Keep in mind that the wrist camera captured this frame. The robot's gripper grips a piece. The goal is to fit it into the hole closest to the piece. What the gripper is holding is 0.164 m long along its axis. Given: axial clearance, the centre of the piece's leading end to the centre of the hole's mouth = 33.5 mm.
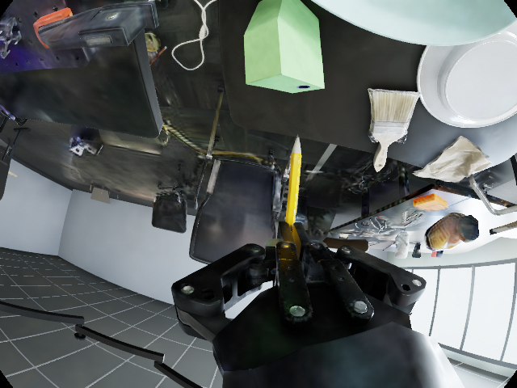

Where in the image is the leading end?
[297, 134]
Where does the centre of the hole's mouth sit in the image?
[303, 87]
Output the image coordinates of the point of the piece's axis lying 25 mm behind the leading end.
[295, 168]
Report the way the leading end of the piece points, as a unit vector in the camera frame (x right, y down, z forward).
[0.05, -0.96, -0.29]
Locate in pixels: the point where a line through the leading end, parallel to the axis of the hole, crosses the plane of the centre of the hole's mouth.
[295, 88]
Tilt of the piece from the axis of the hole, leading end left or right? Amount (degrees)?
6 degrees right
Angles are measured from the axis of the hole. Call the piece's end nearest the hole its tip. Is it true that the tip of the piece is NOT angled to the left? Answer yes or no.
yes
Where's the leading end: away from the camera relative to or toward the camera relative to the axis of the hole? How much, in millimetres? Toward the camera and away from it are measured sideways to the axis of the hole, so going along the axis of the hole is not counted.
Hard to tell from this view: probably between 9 mm toward and 5 mm away. A closer look or another angle would help.
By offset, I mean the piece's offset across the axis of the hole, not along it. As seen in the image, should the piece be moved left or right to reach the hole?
Right
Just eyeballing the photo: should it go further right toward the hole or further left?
It should go further right.
